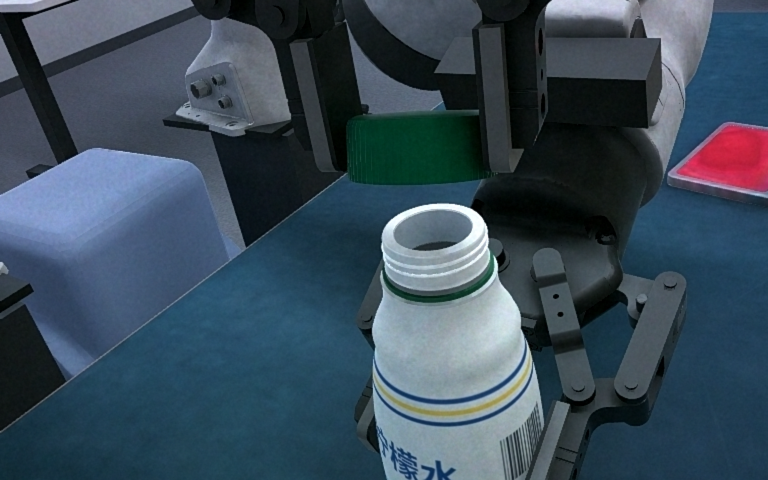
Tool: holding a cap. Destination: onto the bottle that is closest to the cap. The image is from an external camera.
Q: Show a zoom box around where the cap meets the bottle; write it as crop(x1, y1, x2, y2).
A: crop(270, 100, 590, 420)
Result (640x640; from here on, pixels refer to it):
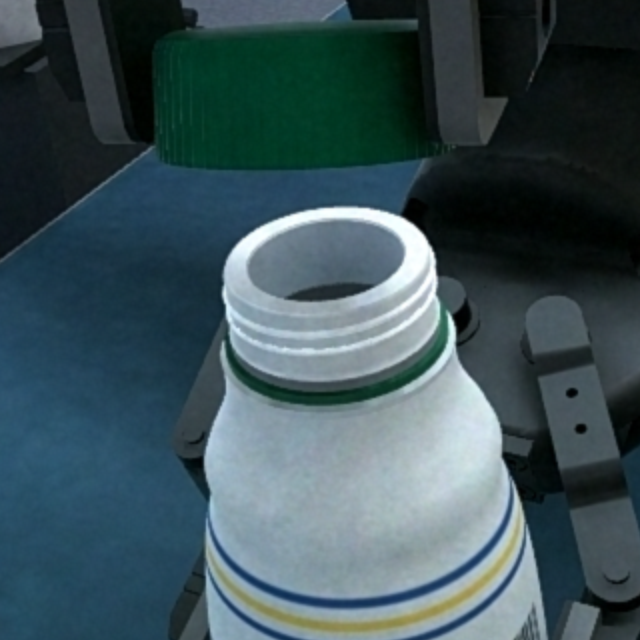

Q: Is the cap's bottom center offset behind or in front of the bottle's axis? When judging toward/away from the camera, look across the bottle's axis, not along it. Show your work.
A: Bottom at (305, 151), bottle at (325, 257)
Gap along the axis ≈ 29.4 mm
Pushed straight on, it lands at (329, 324)
Its miss has a component of 66.6 px toward the viewer
Scale that way ≈ 3.37 px/mm
Offset = 66.6 / 3.37 = 19.8 mm
Answer: In front

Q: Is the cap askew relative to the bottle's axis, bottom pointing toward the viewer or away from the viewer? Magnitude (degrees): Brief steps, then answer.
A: If it were straight, the cap would be seen about 64° from end-on
It's seen about 84° from end-on
Its rear end leans 84 - 64 = 20° away from the viewer, so its bottom points toward the viewer
Answer: Toward, 20 degrees

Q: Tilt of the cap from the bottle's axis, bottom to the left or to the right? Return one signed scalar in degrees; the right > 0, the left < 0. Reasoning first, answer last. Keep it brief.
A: Bottom at (305, 151)
10 mm back along its center line: (302, 79)
If it were straight, that would be at (296, 86)
The difference has a component of 7.4 px to the right
At about 7.27 px/mm, that's 7.4 / 7.27 = 1.0 mm
Its rear end leans asin(1.0 / 10) = 6° that way, so its bottom points to the left
Answer: -6

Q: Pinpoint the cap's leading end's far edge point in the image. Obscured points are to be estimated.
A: (298, 136)

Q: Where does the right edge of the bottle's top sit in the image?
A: (430, 242)

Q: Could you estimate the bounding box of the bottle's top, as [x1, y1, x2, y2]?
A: [223, 205, 429, 316]

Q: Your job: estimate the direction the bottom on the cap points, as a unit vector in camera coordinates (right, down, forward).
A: [0.05, 0.98, 0.20]
